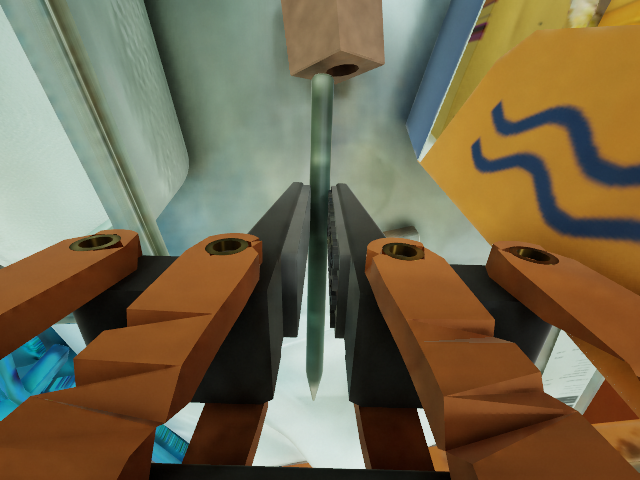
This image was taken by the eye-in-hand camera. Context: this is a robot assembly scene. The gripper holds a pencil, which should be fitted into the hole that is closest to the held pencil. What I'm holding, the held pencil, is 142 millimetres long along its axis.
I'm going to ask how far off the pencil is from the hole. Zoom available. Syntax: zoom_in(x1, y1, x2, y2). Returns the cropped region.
zoom_in(260, 0, 420, 160)
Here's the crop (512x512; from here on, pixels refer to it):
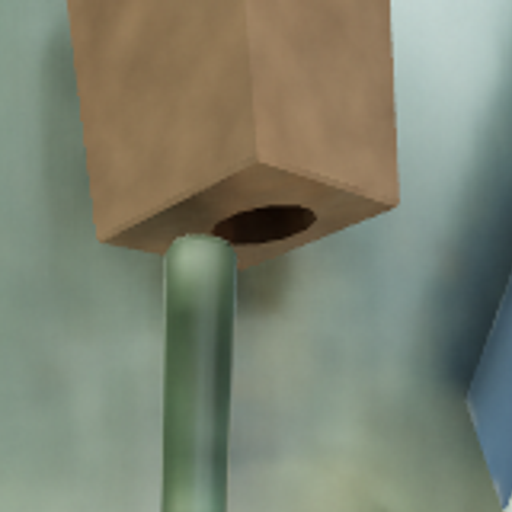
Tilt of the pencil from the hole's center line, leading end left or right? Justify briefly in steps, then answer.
Leading end at (201, 245)
20 mm back along its center line: (195, 430)
If it were straight, that would be at (219, 430)
The difference has a component of 23.3 px left
At about 8.33 px/mm, that's 23.3 / 8.33 = 2.8 mm
Its tail end leans asin(2.8 / 20) = 8° that way, so its leading end points right
So: right
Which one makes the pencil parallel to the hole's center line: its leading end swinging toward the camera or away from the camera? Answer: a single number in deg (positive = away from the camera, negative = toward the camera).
-2
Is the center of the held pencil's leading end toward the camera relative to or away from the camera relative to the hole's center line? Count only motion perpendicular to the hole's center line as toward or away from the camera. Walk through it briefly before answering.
Leading end at (201, 245), hole at (263, 226)
Gap along the axis ≈ 3.8 mm
Pushed straight in, it lands at (197, 208)
Its miss has a component of 28.0 px toward the camera
Scale that way ≈ 3.01 px/mm
Offset = 28.0 / 3.01 = 9.3 mm
So: toward
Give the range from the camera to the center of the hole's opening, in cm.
12.6 cm
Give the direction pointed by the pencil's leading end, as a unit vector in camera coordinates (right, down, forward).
[0.03, -0.97, -0.23]
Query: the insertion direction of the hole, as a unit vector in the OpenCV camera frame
[-0.11, -0.96, -0.25]
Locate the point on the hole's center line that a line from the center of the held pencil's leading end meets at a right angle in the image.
(266, 260)
